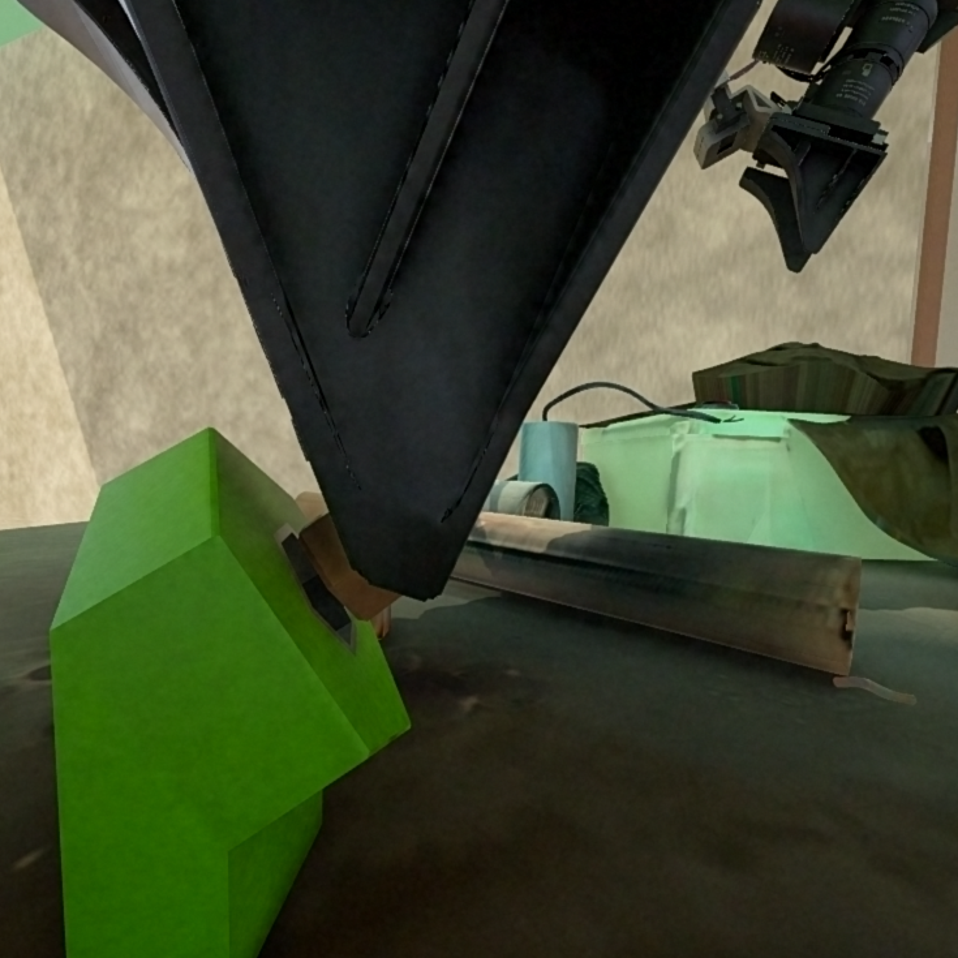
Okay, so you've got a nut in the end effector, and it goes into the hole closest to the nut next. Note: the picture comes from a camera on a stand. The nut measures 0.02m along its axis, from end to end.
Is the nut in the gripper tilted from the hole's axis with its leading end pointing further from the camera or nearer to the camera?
nearer

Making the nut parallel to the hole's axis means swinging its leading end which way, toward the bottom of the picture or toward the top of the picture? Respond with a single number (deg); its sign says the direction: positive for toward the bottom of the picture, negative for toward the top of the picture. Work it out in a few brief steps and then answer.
Leading end at [329, 575]
10 mm back along its center line: [381, 537]
If it were straight, that would be at [384, 541]
The difference has a component of 4.7 px toward the top of the picture
At about 6.29 px/mm, that's 4.7 / 6.29 = 0.7 mm
Its back end leans asin(0.7 / 10) = 4° that way, so its leading end points toward the bottom of the picture
Answer: -4
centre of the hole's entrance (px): [319, 586]
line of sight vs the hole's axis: 78°
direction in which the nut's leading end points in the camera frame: [-0.80, 0.58, -0.14]
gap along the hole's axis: 2.5 mm
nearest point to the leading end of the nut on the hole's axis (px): [333, 577]
